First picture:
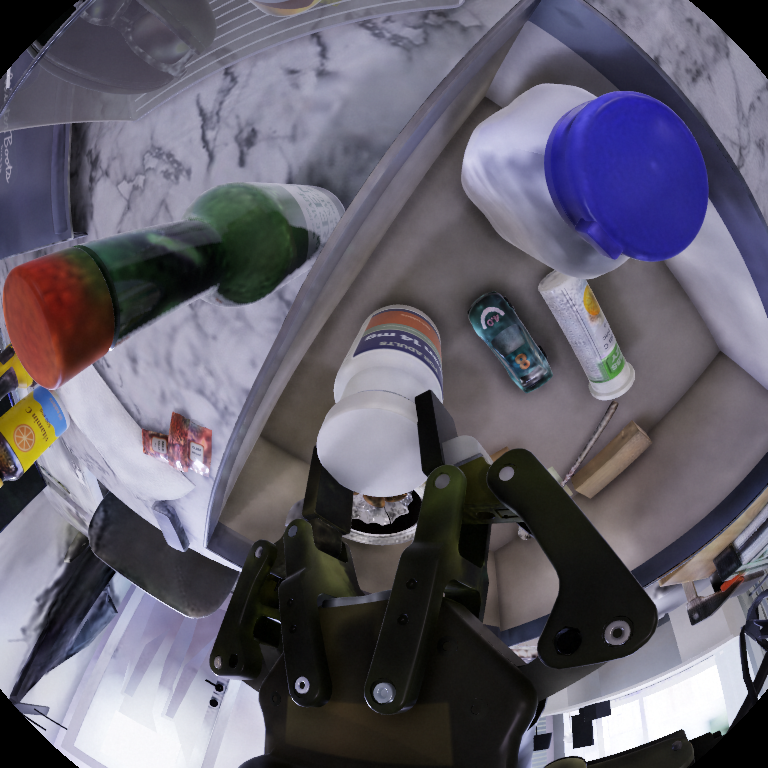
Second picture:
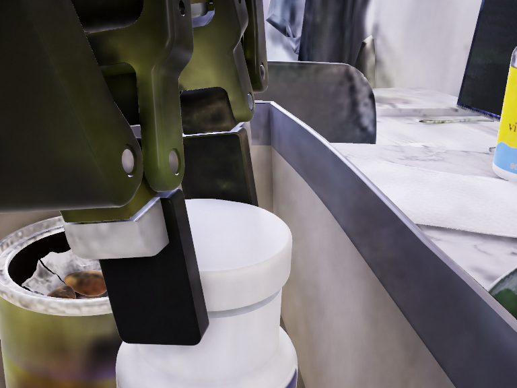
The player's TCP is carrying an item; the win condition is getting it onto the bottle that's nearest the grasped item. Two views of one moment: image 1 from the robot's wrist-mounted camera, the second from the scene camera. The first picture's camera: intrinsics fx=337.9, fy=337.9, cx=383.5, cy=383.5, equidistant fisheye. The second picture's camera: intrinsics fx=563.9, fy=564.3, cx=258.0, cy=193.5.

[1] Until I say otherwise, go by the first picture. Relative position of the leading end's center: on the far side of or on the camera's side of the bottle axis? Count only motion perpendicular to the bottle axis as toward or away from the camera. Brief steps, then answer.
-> The first picture: leading end at [378, 440], bottle at [380, 432]
The second picture: leading end at [206, 264], bottle at [208, 276]
Let g be the gap along the axis, d the offset away from the first picture's camera, and s the offset to the right in the first picture
s ≈ 0.0 mm
In the first picture it looks 3.2 mm out along the axis: 0.63 g + 0.77 d = 3.2
In the second picture it looks 3.3 mm out along the axis: 0.87 g + 0.43 d - 0.22 s = 3.3
Solving: g = 2.9 mm, d = 1.8 mm
Answer: Far side
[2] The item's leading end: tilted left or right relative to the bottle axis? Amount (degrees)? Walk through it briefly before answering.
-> Leading end at [378, 440]
10 mm back along its center line: [375, 456]
If it were straight, that would be at [374, 456]
The difference has a component of 0.2 px right
At about 2.61 px/mm, that's 0.2 / 2.61 = 0.1 mm
Its back end leans asin(0.1 / 10) = 1° that way, so its leading end points left
Answer: Left, 1 degree
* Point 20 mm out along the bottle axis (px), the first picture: [372, 466]
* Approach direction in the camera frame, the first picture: [0.12, -0.50, 0.86]
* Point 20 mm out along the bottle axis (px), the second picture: [209, 210]
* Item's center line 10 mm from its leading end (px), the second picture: [206, 232]
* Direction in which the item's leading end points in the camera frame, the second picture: [-0.04, 0.93, 0.37]
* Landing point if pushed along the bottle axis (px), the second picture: [205, 274]
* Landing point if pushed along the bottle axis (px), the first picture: [379, 435]
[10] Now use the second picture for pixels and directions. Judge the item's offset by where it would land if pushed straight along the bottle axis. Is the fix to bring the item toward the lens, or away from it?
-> Toward the lens, 1.5 mm.
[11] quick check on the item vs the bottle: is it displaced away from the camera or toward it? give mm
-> away from the camera, 1.5 mm
